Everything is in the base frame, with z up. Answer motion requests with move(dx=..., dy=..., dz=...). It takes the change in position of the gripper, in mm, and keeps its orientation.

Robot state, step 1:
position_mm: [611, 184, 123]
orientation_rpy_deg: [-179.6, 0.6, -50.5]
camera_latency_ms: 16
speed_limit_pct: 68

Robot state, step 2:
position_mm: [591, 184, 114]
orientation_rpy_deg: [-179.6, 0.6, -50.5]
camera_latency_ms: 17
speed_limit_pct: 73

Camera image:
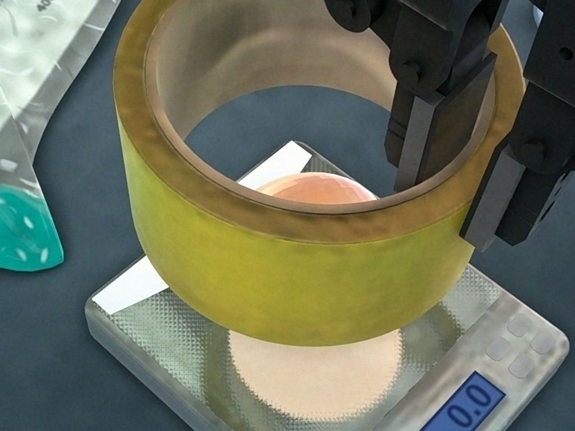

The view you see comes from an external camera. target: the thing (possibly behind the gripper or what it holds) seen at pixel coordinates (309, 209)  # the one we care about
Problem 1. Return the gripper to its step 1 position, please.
move(dx=20, dy=0, dz=9)
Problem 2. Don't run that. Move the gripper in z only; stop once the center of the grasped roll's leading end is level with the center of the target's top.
move(dx=0, dy=0, dz=-1)
